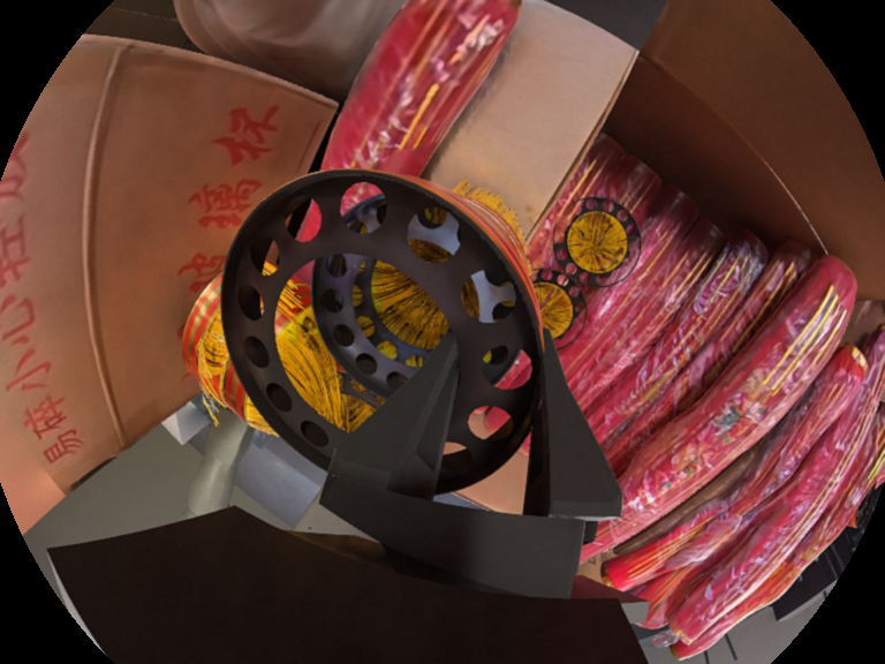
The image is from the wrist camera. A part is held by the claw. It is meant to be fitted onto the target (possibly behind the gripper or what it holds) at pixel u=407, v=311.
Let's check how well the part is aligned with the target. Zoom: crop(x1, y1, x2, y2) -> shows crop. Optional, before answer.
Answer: crop(90, 0, 600, 510)
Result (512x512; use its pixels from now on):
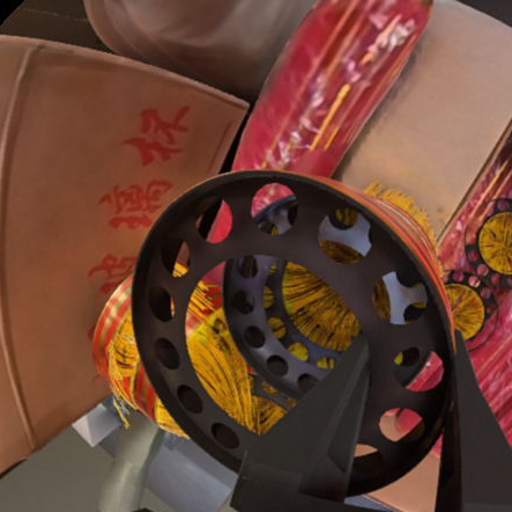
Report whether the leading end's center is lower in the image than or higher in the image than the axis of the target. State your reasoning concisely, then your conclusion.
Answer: Leading end at (286, 341), target at (318, 312)
Gap along the axis ≈ 62.2 mm
Pushed straight on, it lands at (325, 305)
Its miss has a component of 7.5 px toward the top of the picture
Scale that way ≈ 1.38 px/mm
Offset = 7.5 / 1.38 = 5.4 mm
So: higher
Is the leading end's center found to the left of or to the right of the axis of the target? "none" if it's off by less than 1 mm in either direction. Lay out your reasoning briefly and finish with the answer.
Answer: Leading end at (286, 341), target at (318, 312)
Gap along the axis ≈ 62.2 mm
Pushed straight on, it lands at (325, 305)
Its miss has a component of 7.0 px to the right
Scale that way ≈ 1.37 px/mm
Offset = 7.0 / 1.37 = 5.1 mm
So: right
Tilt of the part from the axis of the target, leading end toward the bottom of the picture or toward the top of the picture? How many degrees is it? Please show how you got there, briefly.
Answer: Leading end at (286, 341)
30 mm back along its center line: (258, 370)
If it were straight, that would be at (258, 369)
The difference has a component of 1.0 px toward the bottom of the picture
At about 2.02 px/mm, that's 1.0 / 2.02 = 0.5 mm
Its back end leans asin(0.5 / 30) = 1° that way, so its leading end points toward the top of the picture
So: 1 degree up
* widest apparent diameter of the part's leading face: 308 px
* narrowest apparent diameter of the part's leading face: 263 px
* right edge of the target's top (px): (440, 323)
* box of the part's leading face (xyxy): [168, 173, 452, 461]
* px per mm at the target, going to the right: 1.4
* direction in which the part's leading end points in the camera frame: [0.24, -0.39, 0.89]
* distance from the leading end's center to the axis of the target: 7.5 mm
